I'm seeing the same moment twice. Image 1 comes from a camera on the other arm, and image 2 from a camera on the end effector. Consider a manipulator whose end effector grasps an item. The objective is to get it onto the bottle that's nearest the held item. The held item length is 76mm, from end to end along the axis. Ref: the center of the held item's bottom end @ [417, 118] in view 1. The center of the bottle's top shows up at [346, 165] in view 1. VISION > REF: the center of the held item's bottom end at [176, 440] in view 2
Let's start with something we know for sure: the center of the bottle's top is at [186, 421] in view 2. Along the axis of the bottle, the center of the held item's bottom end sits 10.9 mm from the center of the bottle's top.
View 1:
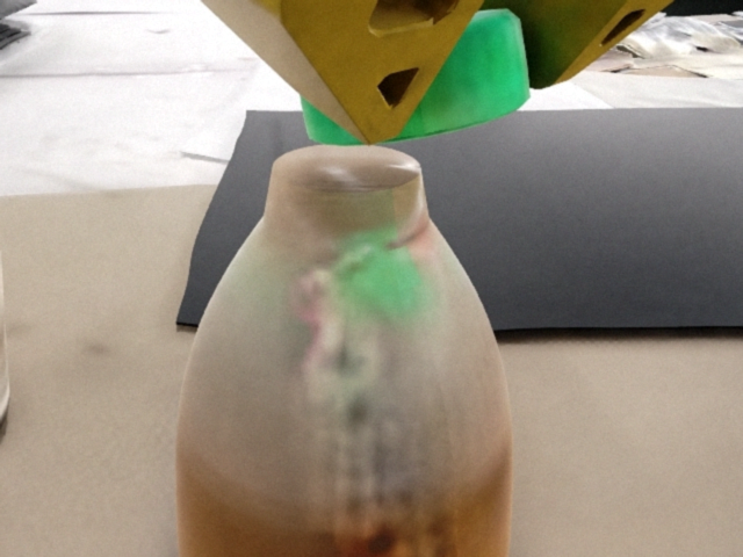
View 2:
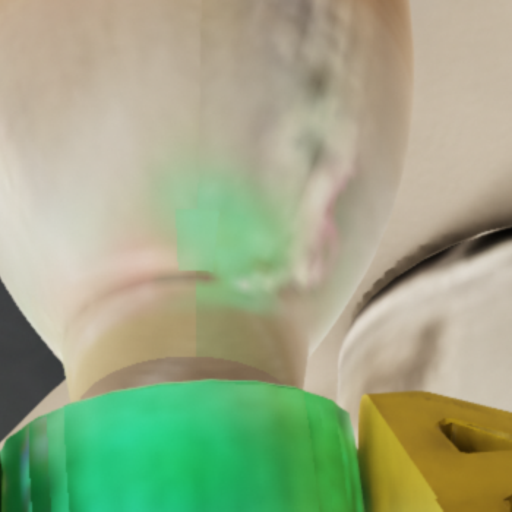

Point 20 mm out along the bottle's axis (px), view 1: [347, 38]
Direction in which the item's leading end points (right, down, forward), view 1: [0.18, 0.92, 0.36]
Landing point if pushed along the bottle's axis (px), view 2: [175, 341]
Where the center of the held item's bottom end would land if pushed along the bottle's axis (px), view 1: [414, 190]
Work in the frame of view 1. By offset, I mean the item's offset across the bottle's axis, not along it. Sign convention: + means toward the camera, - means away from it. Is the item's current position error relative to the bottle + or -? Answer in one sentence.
The error is +.
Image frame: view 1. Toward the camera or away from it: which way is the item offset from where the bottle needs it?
Toward
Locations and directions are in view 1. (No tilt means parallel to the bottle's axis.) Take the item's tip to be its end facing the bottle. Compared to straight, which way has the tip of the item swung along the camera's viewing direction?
Toward the camera
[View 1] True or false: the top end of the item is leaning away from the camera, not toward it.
True
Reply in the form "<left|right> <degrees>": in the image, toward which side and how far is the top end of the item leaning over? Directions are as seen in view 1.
left 12
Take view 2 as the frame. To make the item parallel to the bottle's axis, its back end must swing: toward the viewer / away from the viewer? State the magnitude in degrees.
13 degrees toward
